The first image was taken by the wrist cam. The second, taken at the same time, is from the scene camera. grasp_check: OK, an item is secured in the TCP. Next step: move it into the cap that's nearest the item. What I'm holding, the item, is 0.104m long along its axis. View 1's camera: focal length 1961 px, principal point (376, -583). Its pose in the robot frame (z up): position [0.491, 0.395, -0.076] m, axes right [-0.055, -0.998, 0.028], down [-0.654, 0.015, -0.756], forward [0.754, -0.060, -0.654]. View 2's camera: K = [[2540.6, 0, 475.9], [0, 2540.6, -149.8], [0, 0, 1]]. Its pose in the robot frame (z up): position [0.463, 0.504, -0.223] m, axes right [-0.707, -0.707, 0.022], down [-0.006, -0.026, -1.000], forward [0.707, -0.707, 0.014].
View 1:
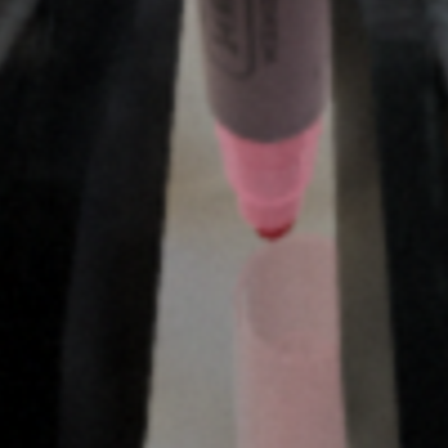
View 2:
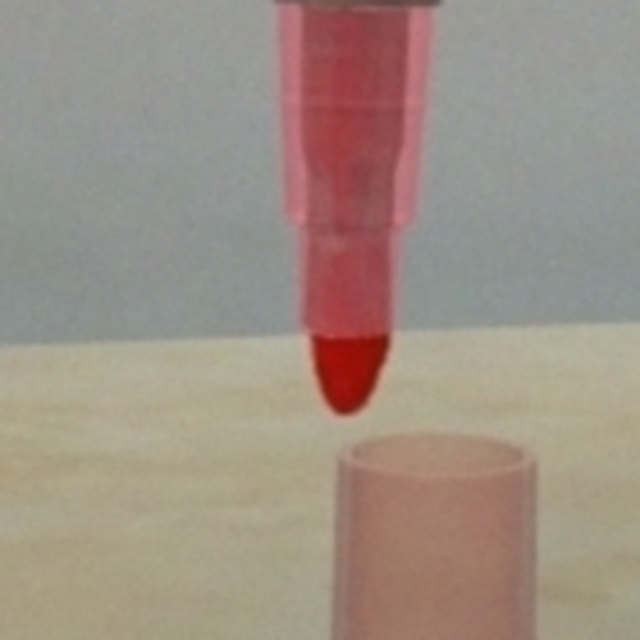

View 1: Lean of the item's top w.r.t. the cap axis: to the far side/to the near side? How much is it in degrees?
Near side, 1°

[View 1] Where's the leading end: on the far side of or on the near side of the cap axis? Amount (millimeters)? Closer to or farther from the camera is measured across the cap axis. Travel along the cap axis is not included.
Far side, 5.6 mm

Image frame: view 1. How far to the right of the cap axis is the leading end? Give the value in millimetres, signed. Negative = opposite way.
-2.9

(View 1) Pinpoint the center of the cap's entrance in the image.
(301, 295)

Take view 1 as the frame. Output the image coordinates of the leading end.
(270, 229)

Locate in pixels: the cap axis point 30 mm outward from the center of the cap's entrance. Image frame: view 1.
(302, 129)

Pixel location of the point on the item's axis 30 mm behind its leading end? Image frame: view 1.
(267, 62)

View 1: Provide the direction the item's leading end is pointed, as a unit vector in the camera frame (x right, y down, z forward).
[-0.03, 0.75, 0.66]

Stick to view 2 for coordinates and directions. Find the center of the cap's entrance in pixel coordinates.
(437, 453)

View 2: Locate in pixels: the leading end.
(344, 417)

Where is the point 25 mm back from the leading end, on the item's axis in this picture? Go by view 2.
(356, 22)

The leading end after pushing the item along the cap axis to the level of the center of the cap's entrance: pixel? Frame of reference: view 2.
(344, 443)

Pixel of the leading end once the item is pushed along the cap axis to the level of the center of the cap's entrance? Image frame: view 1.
(270, 238)
